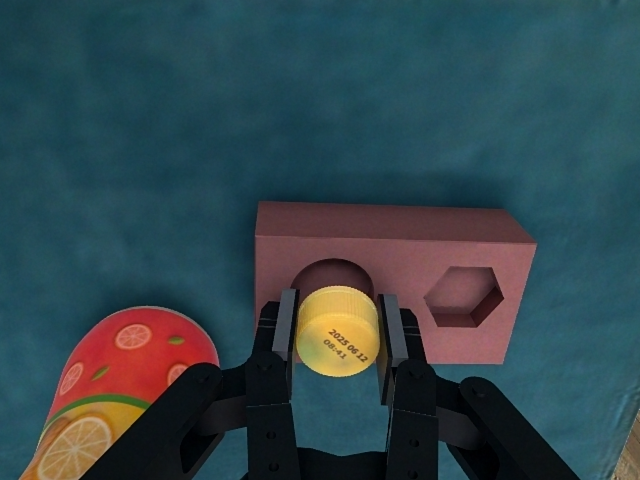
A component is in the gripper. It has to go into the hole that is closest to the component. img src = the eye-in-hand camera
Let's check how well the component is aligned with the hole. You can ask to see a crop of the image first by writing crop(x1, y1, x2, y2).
crop(250, 220, 430, 400)
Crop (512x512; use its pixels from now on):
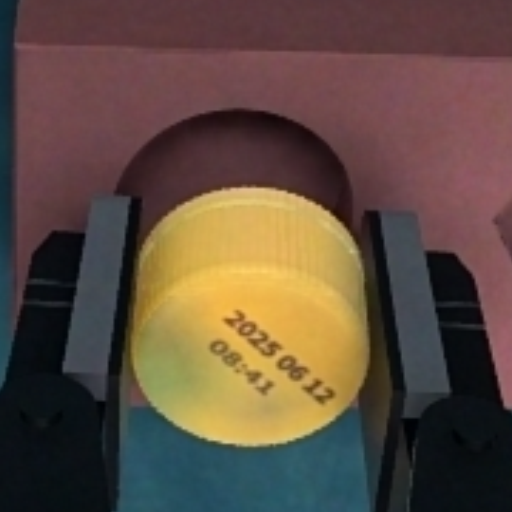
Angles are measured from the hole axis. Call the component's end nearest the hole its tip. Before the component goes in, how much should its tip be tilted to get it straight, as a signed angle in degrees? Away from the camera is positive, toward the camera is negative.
+3°
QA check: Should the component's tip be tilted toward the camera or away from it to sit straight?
The tip should be tilted 3° away from the camera.
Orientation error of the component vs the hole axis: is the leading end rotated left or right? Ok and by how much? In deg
Right, 5°
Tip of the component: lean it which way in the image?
Left
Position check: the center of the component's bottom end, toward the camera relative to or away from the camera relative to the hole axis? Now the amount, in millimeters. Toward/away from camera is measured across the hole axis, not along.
Away, 2.0 mm
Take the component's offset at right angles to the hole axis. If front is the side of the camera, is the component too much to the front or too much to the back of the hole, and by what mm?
Too much to the back, 2.0 mm.
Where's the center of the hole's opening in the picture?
[233, 215]
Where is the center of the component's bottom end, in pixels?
[249, 278]
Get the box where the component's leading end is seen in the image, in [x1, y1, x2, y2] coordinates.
[136, 186, 363, 364]
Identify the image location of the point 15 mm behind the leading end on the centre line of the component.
[250, 354]
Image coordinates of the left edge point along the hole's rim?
[112, 233]
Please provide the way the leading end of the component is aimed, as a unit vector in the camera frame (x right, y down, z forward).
[0.03, -0.51, 0.86]
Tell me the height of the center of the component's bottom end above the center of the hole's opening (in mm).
12.9 mm
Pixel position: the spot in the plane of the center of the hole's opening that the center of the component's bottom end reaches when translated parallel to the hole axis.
[241, 225]
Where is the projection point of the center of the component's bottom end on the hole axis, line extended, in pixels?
[240, 268]
